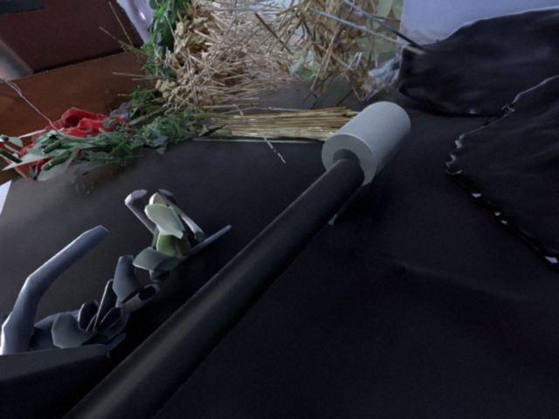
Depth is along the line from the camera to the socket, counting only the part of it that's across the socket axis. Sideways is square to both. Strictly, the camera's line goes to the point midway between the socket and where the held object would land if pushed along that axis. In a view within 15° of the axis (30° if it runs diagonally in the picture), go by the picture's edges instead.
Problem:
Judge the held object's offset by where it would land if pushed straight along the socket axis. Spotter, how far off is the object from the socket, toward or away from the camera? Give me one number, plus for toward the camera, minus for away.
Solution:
+8 mm
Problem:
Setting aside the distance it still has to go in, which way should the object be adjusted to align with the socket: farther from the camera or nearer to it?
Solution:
Farther
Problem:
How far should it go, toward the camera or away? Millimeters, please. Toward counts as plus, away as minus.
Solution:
-8 mm
